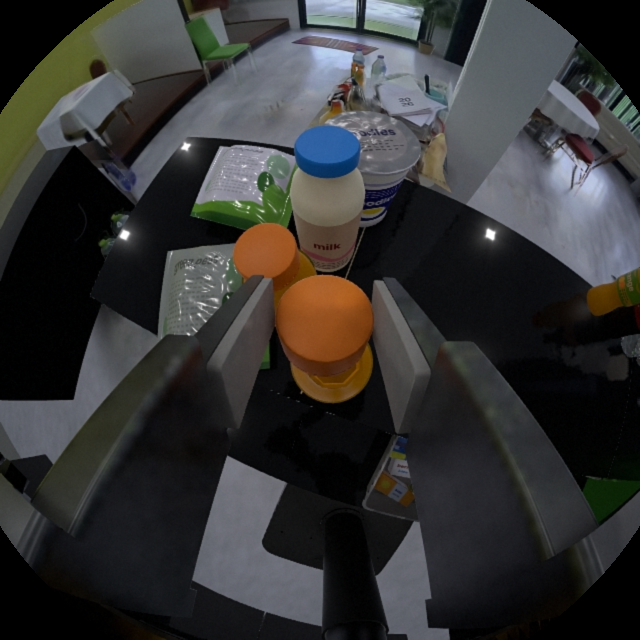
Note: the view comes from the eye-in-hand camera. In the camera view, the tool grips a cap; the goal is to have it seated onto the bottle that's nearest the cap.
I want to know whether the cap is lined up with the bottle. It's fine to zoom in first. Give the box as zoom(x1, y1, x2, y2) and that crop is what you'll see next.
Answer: zoom(220, 240, 400, 420)
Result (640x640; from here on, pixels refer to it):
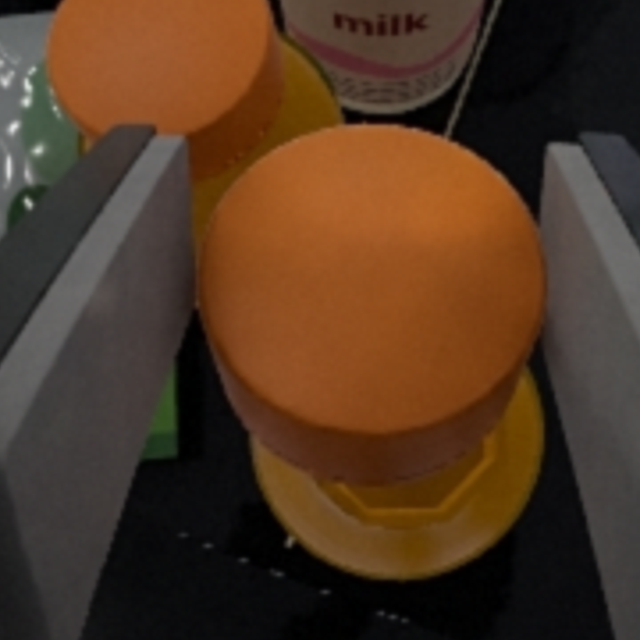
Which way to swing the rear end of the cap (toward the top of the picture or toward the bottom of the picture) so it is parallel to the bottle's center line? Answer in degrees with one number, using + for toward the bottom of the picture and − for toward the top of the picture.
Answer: 14.6
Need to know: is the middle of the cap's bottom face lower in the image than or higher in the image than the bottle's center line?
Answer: Higher
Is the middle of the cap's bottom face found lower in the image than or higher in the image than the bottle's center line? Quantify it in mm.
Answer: Higher, 8 mm
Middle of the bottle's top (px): (404, 421)
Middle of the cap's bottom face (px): (370, 339)
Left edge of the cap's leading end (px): (218, 338)
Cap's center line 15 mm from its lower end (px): (372, 276)
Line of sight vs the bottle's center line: 3.2°
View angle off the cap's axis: 22.5°
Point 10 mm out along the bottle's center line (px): (406, 417)
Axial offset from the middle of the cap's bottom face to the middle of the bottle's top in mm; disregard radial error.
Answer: Hard to tell when looking along the axis: probably 7 to 19 mm. A look from the side would help.
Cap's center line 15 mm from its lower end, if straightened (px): (368, 316)
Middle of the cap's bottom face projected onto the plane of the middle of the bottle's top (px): (371, 356)
